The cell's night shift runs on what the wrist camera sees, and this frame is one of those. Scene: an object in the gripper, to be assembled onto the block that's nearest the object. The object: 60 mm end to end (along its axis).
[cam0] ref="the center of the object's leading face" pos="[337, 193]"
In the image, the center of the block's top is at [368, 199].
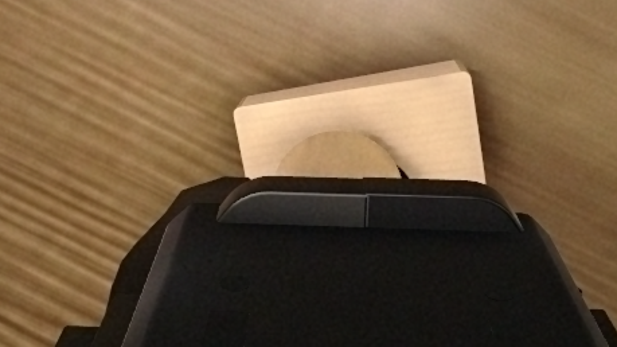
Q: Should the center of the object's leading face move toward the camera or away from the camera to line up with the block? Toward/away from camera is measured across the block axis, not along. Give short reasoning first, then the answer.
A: Leading end at [337, 193], block at [368, 199]
Gap along the axis ≈ 4.7 mm
Pushed straight on, it lands at [338, 186]
Its miss has a component of 11.9 px toward the camera
Scale that way ≈ 5.03 px/mm
Offset = 11.9 / 5.03 = 2.4 mm
=> Away

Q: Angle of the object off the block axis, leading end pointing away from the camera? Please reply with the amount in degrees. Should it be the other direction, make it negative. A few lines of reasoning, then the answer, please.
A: If it were straight, the object would be seen about 18° from end-on
It's seen about 19° from end-on
Its back end leans 19 - 18 = 1° away from the camera, so its leading end points toward the camera
=> -1
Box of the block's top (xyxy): [231, 69, 503, 320]
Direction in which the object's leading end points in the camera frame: [0.04, -0.18, 0.98]
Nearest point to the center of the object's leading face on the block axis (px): [368, 207]
